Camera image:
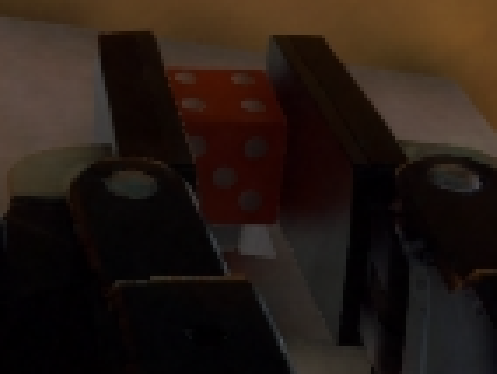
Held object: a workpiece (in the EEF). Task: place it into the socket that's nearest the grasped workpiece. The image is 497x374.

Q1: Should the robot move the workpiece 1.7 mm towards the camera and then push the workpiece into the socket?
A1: No. That move goes the wrong way. Swing the workpiece's tail end 7 deg right and 3 deg away from the camera, pivoting on its leading end. Shift the workpiece 1.7 mm away from the camera. Then slide it straight in.
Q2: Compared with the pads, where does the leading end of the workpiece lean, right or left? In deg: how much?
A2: Left, 2 deg
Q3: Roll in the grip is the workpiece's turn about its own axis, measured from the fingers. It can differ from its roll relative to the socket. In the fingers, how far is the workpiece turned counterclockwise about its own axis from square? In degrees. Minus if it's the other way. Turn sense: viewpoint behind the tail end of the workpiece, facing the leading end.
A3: -2
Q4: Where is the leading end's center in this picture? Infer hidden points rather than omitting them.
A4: x=209, y=195
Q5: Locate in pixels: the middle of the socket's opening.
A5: x=203, y=215
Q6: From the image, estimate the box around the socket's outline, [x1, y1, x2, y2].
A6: [135, 176, 277, 258]
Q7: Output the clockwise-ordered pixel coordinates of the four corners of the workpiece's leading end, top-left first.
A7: x=146, y=165, x=256, y=167, x=277, y=228, x=158, y=225
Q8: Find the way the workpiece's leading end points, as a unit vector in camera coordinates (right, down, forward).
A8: [-0.04, 0.94, 0.35]
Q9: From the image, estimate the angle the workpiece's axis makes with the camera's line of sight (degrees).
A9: 60 deg
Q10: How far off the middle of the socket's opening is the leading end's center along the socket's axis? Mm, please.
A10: 4.0 mm
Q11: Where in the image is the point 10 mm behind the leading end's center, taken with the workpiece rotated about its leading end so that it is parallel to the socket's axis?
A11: x=226, y=126
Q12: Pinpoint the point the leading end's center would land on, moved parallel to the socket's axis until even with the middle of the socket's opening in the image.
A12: x=203, y=222
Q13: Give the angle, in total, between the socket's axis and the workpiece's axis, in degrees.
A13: 7 deg
